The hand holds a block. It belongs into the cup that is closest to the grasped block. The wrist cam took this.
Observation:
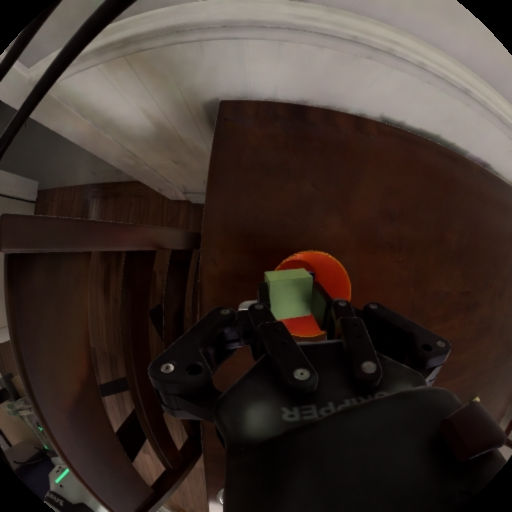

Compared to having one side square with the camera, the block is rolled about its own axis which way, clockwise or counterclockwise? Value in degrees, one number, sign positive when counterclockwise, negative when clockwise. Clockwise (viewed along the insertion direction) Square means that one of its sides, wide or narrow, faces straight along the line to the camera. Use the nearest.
-31
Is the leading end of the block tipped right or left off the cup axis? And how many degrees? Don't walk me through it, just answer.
Left, 9 deg
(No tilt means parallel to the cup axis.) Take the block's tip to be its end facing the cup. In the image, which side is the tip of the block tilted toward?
Left
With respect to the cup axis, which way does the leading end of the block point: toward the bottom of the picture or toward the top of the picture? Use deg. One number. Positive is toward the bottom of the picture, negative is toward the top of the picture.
-14
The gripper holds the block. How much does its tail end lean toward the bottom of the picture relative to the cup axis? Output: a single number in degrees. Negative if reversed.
14
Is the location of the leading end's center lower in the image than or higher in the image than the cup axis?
Higher
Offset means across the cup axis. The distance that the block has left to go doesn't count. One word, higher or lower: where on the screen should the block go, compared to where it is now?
lower
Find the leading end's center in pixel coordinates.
[284, 288]
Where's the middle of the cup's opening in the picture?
[310, 295]
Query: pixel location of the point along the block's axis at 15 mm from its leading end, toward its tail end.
[289, 296]
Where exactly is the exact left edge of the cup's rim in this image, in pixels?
[267, 295]
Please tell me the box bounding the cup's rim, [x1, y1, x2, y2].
[267, 252, 349, 335]
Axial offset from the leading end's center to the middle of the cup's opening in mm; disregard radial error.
Unclear from this far: probably 0 to 16 mm. A closer look would help.
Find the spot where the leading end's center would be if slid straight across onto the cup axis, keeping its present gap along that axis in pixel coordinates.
[313, 298]
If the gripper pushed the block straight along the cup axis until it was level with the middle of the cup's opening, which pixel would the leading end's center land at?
[282, 286]
